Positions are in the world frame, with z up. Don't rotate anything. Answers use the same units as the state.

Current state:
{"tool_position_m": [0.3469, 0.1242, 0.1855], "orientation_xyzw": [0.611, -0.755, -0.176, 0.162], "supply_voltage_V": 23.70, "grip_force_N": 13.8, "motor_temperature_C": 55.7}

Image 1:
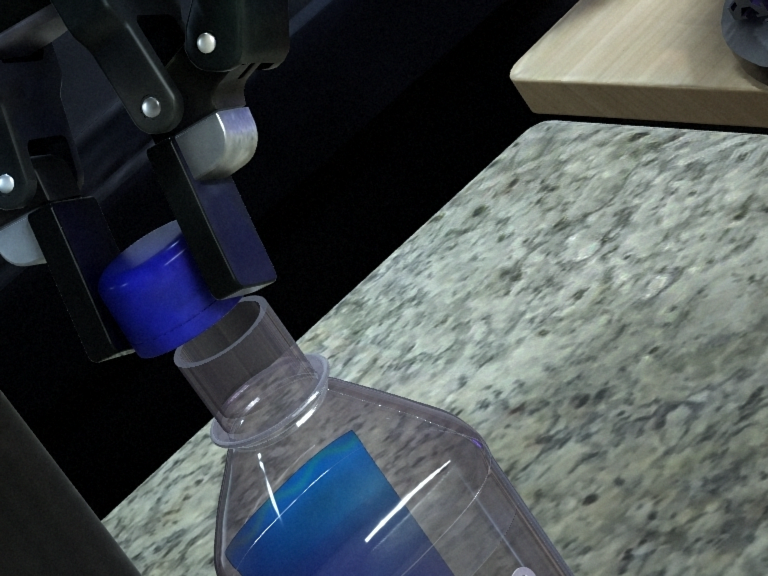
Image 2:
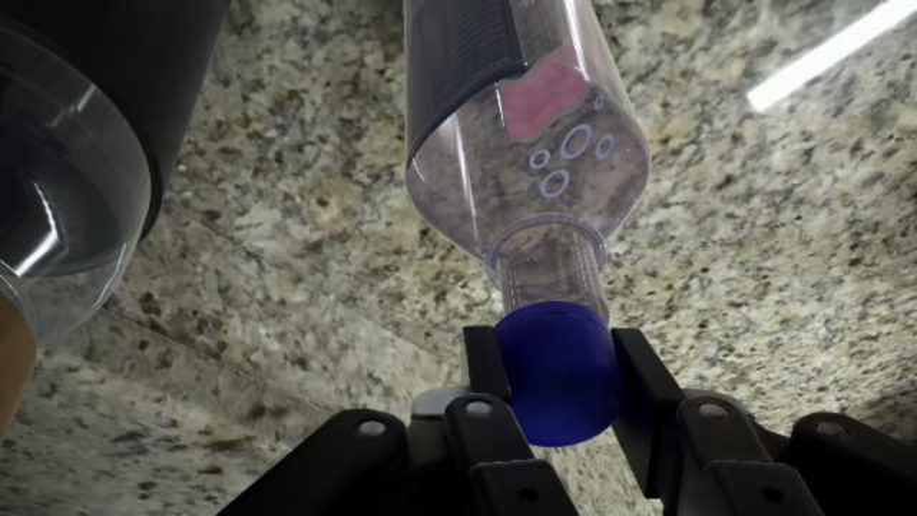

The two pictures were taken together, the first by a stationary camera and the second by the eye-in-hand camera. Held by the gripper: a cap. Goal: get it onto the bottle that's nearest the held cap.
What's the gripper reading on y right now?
0.1242 m
